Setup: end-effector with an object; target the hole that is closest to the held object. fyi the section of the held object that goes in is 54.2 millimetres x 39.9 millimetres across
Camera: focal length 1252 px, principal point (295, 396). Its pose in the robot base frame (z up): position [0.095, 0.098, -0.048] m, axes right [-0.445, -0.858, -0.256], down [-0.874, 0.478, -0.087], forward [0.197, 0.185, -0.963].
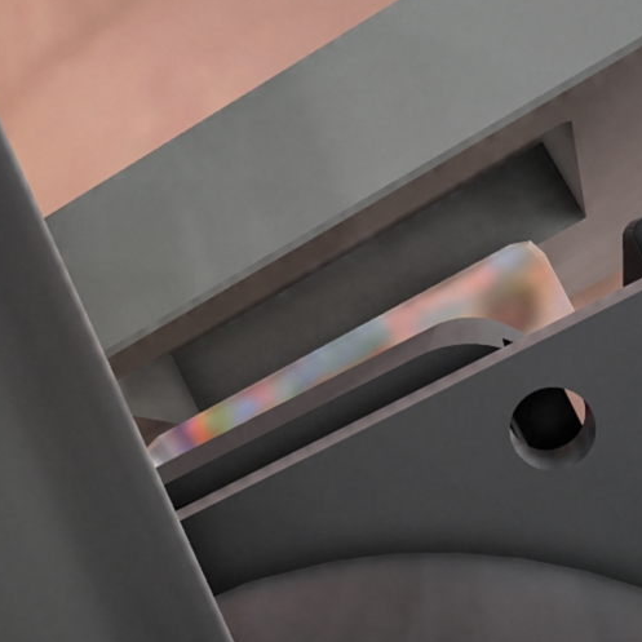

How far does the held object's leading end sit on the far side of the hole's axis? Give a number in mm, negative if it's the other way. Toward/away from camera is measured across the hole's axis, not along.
+26

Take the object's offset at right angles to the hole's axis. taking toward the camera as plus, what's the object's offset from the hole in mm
-26 mm

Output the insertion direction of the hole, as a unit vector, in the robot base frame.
[1.00, 0.00, 0.00]

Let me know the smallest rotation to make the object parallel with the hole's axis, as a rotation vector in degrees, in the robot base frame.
[0, -4, 0]

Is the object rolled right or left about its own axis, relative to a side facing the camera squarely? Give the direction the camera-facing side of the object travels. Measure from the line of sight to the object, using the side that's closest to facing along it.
left

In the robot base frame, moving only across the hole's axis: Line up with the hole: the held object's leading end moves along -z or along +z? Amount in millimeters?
+z, 25 mm

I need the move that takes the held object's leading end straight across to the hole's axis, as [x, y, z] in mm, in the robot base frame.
[0.0, -6.3, 25.4]

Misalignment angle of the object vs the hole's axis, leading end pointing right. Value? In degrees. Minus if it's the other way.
+1

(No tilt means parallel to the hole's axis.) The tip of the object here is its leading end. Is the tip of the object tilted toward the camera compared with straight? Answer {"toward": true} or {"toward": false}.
{"toward": false}

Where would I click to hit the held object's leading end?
(363, 369)

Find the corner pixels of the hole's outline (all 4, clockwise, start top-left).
(74, 404), (570, 117), (586, 217), (208, 429)

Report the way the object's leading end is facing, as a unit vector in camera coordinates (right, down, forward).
[-0.42, -0.87, 0.26]

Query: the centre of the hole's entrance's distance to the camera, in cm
14.2 cm
